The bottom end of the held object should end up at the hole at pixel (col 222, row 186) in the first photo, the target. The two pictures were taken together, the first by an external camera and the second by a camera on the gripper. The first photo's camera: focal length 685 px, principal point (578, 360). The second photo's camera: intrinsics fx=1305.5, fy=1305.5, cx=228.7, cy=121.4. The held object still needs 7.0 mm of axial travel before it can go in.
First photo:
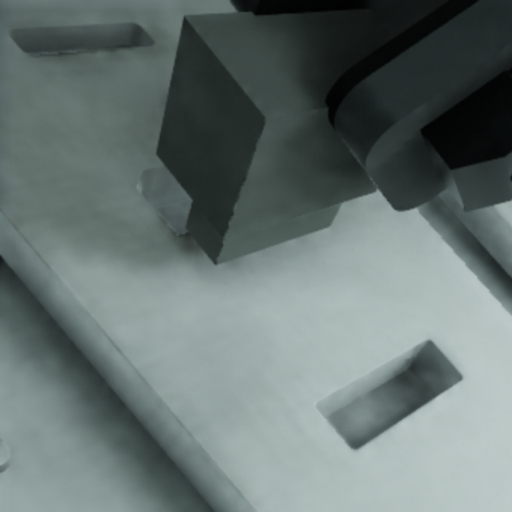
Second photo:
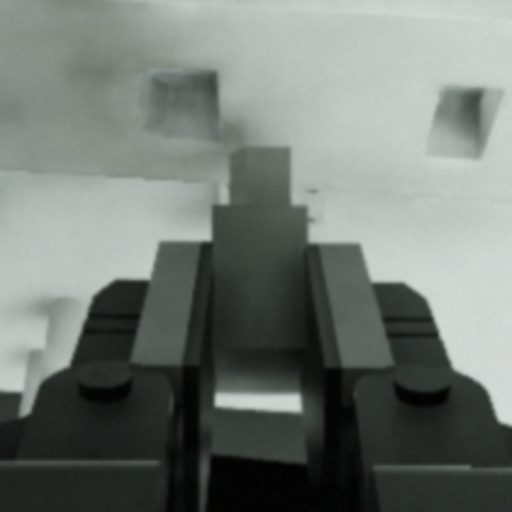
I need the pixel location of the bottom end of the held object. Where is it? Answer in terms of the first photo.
(257, 220)

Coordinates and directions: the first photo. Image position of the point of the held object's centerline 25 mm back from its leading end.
(317, 68)

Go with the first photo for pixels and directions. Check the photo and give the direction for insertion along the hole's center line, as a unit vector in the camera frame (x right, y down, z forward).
[-0.53, 0.52, 0.67]

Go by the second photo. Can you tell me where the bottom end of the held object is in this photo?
(260, 173)

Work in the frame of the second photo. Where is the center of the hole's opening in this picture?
(179, 106)

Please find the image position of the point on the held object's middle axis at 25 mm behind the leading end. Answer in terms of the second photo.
(258, 358)

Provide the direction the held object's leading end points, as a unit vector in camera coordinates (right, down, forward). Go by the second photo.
[0.02, -0.90, 0.44]

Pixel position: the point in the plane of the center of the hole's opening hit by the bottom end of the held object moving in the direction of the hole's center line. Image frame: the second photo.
(263, 126)

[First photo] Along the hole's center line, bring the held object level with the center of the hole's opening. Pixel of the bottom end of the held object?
(246, 255)

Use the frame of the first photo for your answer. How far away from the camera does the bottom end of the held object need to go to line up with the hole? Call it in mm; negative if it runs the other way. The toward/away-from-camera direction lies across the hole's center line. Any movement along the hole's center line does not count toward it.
10.9

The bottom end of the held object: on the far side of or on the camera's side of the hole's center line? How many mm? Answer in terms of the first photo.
camera's side, 10.9 mm

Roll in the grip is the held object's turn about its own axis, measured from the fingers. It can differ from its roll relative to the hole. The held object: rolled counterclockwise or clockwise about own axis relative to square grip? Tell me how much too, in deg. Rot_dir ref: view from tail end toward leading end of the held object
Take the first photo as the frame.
0°

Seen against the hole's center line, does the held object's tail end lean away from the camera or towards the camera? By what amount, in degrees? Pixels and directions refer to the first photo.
towards, 3°

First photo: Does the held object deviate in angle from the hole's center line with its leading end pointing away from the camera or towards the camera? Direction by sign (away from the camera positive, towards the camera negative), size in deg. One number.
3

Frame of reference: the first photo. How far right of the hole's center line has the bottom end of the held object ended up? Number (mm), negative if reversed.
5.0

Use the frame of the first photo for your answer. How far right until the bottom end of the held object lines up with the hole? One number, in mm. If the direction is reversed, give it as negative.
-5.0

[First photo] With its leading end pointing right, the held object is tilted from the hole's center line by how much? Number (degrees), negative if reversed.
-2

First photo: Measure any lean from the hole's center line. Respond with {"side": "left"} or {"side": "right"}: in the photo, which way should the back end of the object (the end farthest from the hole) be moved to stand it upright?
{"side": "left"}
